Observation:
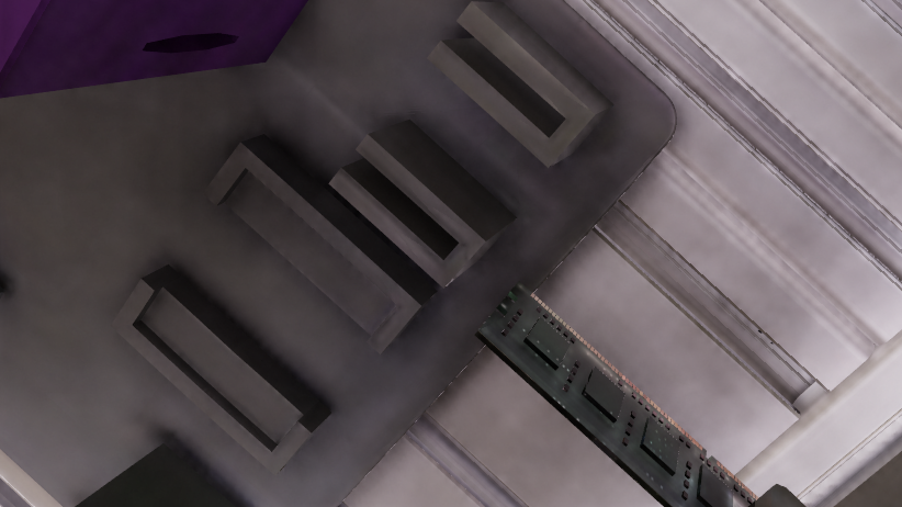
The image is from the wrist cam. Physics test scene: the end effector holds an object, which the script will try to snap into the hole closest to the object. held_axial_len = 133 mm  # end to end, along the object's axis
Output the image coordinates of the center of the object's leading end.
(498, 305)
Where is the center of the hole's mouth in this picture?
(194, 42)
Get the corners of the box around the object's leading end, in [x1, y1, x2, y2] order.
[474, 280, 519, 334]
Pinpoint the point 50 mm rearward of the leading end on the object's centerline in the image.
(688, 474)
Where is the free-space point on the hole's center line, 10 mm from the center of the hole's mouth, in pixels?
(231, 75)
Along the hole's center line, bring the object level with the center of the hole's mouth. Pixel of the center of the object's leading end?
(193, 34)
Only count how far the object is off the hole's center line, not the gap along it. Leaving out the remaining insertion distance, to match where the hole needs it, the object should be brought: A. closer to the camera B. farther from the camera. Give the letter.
B
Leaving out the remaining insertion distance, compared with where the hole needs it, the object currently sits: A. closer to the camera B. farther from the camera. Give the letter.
A
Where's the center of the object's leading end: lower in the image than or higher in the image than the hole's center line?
higher
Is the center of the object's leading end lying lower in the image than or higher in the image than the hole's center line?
higher
